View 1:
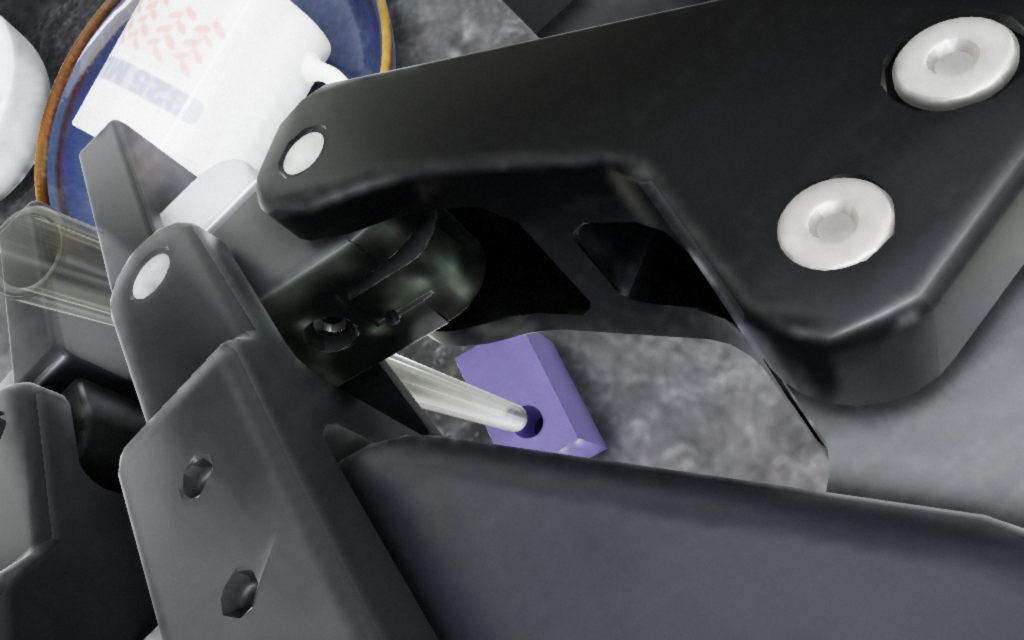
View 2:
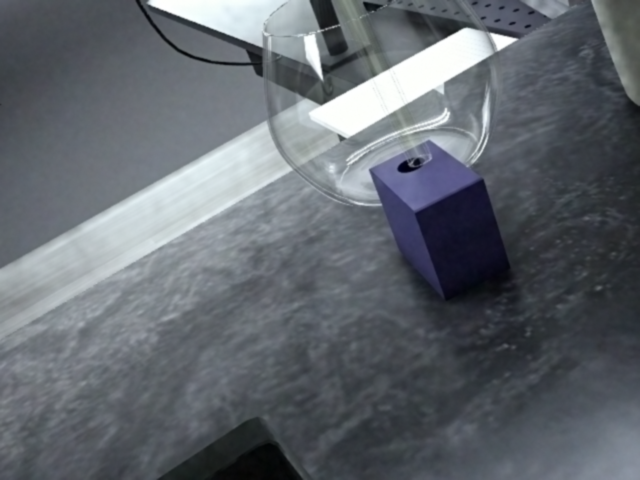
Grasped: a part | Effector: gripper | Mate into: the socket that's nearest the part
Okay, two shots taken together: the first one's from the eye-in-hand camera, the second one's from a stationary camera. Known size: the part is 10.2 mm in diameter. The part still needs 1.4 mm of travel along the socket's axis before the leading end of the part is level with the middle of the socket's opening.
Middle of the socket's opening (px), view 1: (527, 421)
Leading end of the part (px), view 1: (514, 418)
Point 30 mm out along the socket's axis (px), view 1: (498, 411)
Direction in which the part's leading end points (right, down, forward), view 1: [0.24, 0.21, 0.95]
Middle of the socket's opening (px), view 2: (411, 165)
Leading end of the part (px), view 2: (420, 160)
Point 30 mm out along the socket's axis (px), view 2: (388, 101)
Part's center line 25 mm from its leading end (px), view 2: (396, 108)
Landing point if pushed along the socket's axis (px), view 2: (421, 163)
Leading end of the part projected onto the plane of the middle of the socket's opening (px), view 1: (515, 418)
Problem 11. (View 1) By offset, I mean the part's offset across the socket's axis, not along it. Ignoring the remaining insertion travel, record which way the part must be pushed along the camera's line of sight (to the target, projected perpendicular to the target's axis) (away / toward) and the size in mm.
Toward, 4.9 mm
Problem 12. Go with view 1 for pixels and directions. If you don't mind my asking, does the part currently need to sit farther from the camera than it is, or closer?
closer
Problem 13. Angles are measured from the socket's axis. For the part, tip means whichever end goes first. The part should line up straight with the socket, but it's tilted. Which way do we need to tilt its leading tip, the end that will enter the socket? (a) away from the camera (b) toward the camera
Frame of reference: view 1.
b
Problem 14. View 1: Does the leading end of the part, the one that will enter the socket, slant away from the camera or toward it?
away
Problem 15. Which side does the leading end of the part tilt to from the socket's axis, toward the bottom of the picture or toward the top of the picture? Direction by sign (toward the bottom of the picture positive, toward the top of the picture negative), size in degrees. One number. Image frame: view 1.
0
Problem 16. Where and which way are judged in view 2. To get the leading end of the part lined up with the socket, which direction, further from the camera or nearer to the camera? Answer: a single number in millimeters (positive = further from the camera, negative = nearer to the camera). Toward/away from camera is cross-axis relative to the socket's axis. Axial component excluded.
2.2
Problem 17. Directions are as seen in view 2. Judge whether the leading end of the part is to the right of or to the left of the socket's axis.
Right
